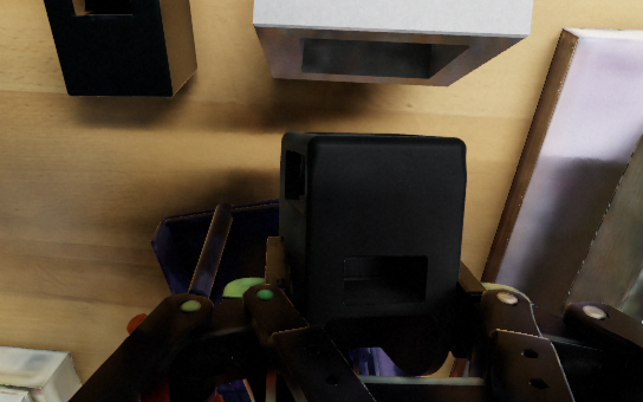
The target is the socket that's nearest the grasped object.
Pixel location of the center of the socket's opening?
[372, 61]

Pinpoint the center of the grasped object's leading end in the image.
[364, 134]

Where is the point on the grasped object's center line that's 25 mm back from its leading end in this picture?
[360, 213]

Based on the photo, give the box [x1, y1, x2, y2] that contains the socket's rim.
[298, 37, 471, 79]

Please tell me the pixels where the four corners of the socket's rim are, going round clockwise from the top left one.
[298, 37], [471, 45], [429, 79], [301, 72]

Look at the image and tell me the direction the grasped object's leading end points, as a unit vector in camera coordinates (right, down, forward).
[0.02, -0.99, -0.16]

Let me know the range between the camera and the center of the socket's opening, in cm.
16.3 cm

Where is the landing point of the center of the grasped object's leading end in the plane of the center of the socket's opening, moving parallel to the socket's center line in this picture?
[370, 55]

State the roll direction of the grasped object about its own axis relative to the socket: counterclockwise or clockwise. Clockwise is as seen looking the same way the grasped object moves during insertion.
Clockwise

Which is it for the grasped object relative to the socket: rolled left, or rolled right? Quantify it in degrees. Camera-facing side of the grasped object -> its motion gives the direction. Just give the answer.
13.4° right

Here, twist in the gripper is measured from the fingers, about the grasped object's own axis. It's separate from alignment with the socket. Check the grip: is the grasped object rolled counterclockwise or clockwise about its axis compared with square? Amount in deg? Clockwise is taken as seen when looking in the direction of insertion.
8.3° clockwise

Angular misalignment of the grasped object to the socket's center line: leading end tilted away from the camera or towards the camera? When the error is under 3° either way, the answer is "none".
Towards

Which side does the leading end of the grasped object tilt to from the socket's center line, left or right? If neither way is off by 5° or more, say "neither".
neither

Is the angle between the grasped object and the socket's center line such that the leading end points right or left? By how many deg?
1.5° left

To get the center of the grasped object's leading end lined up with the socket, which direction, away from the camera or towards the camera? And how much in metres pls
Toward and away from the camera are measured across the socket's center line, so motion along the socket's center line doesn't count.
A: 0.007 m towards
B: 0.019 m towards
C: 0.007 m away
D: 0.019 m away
C

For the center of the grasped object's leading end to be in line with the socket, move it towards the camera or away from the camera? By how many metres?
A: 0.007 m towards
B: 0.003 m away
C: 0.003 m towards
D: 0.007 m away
D

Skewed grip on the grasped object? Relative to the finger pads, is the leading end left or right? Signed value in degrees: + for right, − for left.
+0.3

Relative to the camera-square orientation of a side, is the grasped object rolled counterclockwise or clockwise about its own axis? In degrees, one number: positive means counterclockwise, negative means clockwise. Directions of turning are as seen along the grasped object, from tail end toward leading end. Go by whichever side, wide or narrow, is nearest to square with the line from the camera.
-19.7

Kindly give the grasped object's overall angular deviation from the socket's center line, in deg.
6.4

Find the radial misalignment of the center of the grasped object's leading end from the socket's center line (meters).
0.007
